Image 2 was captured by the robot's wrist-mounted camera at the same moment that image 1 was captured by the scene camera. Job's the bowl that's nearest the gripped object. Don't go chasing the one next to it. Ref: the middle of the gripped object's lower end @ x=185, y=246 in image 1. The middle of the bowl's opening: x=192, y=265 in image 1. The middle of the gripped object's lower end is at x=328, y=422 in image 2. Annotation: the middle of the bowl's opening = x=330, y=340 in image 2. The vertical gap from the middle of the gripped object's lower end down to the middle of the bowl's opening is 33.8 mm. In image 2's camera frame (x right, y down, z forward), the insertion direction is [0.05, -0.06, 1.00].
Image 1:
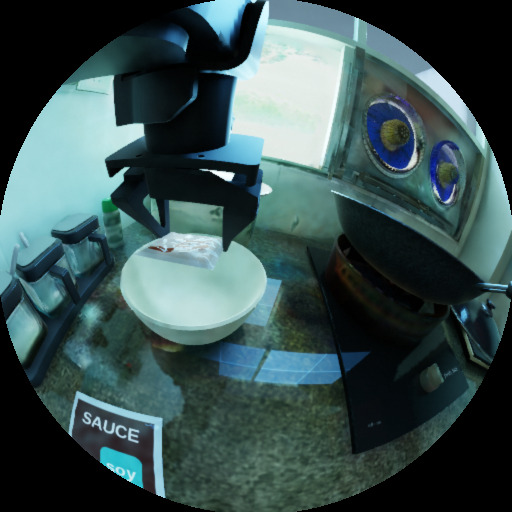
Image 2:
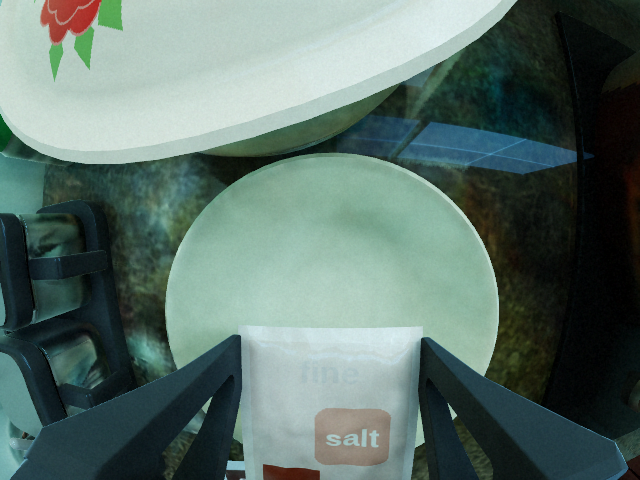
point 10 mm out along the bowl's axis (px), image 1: x=192, y=257
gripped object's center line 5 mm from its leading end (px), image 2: x=328, y=427
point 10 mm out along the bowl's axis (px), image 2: x=330, y=349
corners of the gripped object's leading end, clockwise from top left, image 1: x=132, y=254, x=170, y=232, x=227, y=241, x=213, y=269
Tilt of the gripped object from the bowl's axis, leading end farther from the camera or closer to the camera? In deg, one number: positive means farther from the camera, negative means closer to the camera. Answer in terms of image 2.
11
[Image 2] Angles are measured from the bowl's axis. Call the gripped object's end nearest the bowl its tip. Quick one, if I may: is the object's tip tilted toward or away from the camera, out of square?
Away
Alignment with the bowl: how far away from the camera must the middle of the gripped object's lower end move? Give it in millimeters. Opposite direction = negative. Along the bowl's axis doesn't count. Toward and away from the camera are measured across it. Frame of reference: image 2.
-19.6
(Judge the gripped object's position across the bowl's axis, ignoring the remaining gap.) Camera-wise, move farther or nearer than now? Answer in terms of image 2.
Nearer
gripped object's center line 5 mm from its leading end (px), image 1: x=186, y=241
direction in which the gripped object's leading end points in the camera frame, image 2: [0.05, 0.13, 0.99]
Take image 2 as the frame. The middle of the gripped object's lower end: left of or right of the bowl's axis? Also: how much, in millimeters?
0.8 mm right
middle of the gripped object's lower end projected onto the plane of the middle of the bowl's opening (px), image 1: x=187, y=276
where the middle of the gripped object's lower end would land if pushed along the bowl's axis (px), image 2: x=330, y=378
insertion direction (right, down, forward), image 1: [-0.18, 0.84, 0.51]
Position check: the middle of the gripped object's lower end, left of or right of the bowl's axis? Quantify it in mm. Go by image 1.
6.4 mm left
